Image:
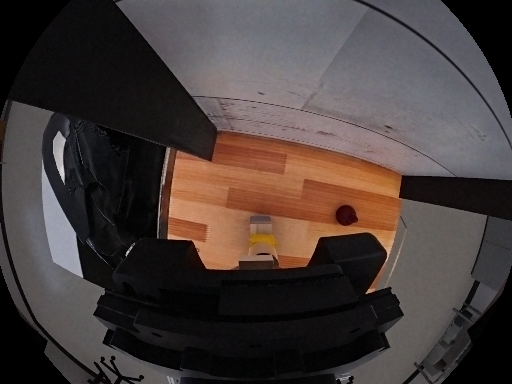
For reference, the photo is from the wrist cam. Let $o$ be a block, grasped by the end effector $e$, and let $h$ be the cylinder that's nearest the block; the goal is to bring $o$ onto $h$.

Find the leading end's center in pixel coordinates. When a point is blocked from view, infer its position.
(255, 269)
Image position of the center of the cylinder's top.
(263, 266)
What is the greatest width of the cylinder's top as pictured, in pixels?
32
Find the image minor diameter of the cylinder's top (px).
27
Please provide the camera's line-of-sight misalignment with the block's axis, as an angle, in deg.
24
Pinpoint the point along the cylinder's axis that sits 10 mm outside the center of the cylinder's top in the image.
(264, 272)
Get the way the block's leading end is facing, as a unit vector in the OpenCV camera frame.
[-0.02, 0.00, 1.00]
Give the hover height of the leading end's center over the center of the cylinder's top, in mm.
3.9
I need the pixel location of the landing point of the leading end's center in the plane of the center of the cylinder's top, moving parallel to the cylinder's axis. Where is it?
(255, 267)
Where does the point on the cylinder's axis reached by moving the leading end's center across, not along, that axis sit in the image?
(263, 268)
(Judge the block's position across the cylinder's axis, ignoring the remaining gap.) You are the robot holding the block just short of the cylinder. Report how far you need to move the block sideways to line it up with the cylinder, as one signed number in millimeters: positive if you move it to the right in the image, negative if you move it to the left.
+7.3 mm
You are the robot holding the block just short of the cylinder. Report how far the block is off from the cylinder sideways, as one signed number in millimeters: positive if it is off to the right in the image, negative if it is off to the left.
-7.3 mm
